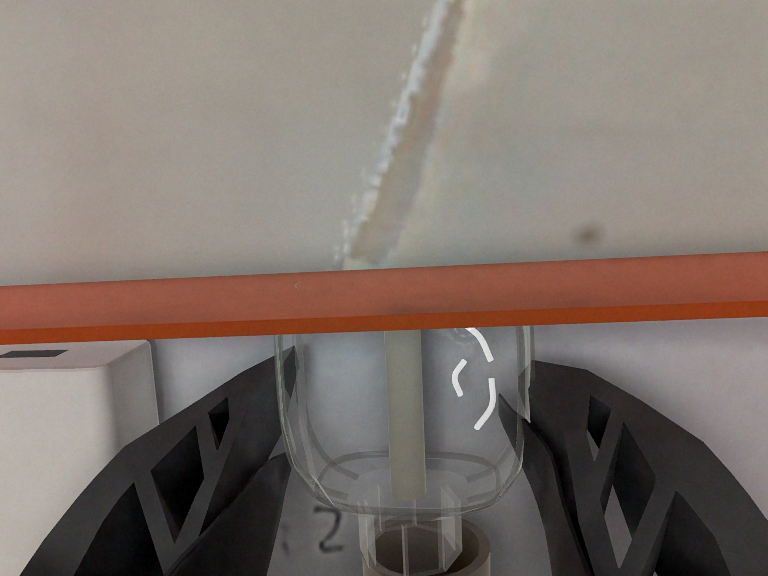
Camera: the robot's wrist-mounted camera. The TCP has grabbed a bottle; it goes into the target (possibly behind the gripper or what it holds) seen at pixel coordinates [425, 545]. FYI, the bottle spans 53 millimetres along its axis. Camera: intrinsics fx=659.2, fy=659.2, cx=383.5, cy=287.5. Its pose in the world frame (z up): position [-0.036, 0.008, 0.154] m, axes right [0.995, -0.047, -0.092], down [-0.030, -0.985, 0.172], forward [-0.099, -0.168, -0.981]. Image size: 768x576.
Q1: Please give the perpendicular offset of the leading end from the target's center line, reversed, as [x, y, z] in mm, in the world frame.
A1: [2.8, 0.0, -1.8]

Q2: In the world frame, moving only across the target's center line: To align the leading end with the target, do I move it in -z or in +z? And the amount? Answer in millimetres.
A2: -z, 2 mm

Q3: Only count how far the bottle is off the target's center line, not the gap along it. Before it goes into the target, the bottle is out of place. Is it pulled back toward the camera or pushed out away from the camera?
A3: Pulled back

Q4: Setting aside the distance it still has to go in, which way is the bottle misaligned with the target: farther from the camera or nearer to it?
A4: Nearer

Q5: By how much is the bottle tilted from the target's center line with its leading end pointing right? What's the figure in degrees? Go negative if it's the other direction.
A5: 0

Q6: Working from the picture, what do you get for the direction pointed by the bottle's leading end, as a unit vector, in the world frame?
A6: [0.00, -1.00, 0.01]

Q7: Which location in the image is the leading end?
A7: [410, 549]

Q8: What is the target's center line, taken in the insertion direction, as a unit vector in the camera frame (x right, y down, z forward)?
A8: [0.05, 0.98, 0.17]

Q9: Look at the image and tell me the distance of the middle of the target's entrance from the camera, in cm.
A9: 13.9 cm

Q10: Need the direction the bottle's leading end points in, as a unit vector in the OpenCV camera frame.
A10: [0.04, 0.99, 0.16]

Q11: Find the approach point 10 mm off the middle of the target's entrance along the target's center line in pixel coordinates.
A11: [423, 497]

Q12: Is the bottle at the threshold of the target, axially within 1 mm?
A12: Yes

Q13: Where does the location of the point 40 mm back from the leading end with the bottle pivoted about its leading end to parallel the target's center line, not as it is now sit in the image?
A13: [401, 349]

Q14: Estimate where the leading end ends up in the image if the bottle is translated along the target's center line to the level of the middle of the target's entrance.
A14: [410, 550]
